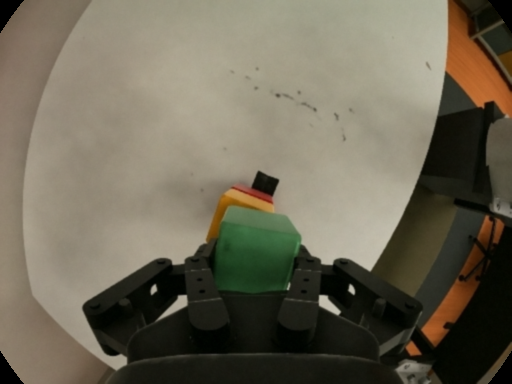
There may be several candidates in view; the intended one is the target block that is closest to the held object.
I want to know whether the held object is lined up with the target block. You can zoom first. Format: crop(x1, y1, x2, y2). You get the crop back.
crop(190, 170, 370, 350)
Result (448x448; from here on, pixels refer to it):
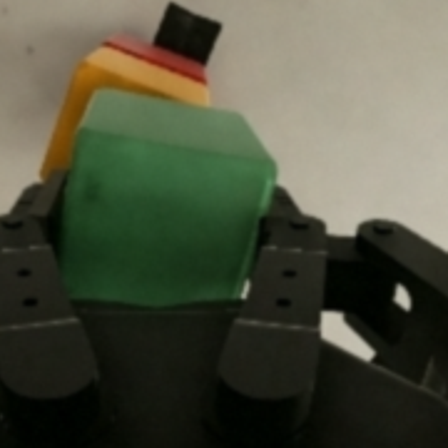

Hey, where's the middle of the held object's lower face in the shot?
(156, 169)

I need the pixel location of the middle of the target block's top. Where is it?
(120, 151)

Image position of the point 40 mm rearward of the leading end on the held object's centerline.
(159, 227)

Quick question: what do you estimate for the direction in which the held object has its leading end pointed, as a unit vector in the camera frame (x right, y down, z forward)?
[-0.03, -0.15, 0.99]

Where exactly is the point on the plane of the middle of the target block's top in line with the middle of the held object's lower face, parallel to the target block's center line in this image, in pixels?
(158, 162)

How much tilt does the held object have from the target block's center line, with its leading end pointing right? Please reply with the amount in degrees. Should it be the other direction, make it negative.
-5

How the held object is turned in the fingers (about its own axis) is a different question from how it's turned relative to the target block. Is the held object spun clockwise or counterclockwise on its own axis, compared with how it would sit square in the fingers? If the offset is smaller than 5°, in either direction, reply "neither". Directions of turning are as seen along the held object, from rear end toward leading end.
clockwise

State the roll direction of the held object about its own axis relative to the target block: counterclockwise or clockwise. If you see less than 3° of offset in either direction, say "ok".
counterclockwise
